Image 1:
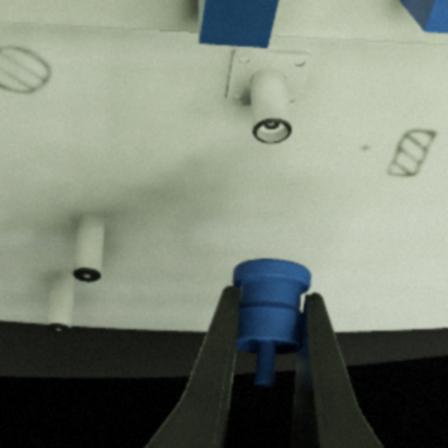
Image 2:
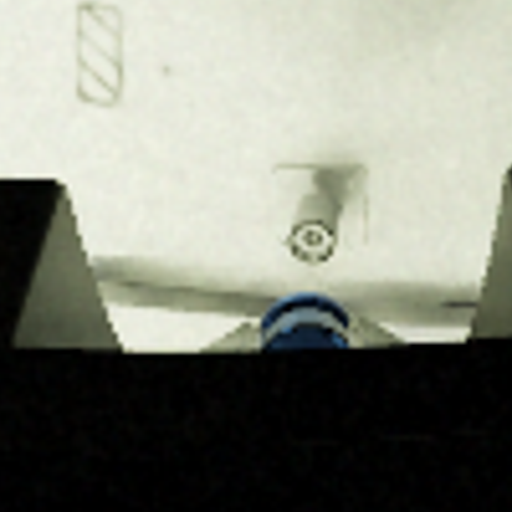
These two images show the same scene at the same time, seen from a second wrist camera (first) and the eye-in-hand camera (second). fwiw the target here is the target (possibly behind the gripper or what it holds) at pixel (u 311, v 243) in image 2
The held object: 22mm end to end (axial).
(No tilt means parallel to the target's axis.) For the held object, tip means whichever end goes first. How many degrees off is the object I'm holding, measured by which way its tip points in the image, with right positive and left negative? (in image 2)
-4°

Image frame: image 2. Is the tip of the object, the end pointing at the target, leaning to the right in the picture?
No

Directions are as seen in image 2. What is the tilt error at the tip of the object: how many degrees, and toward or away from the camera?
12° away from the camera

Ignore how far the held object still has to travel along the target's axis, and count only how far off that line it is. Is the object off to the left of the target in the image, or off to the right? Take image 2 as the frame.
It's off to the right.
